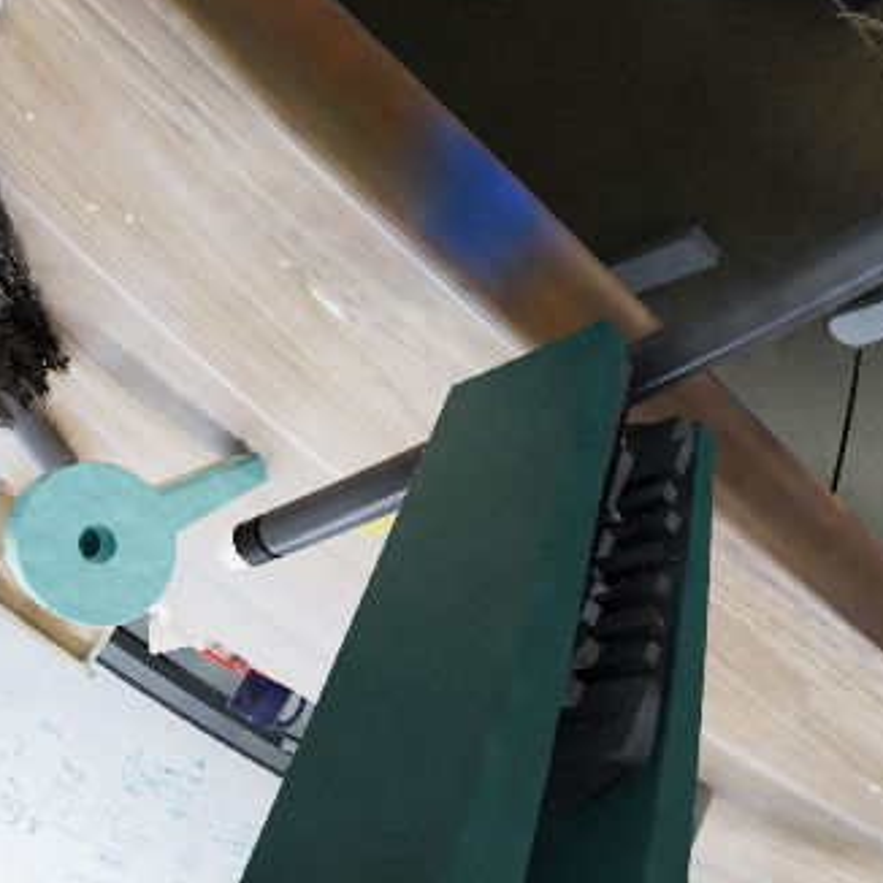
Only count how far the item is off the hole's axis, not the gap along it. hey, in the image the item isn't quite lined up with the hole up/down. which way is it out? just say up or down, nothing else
up
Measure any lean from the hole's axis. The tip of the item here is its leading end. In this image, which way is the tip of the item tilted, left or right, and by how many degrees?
Left, 23 degrees
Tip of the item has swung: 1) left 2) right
1
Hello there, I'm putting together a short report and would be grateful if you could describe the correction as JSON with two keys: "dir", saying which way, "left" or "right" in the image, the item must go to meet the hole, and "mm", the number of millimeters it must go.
{"dir": "right", "mm": 2.3}
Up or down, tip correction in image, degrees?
Up 19°
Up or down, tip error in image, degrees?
Down 19°
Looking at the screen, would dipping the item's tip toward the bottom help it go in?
No
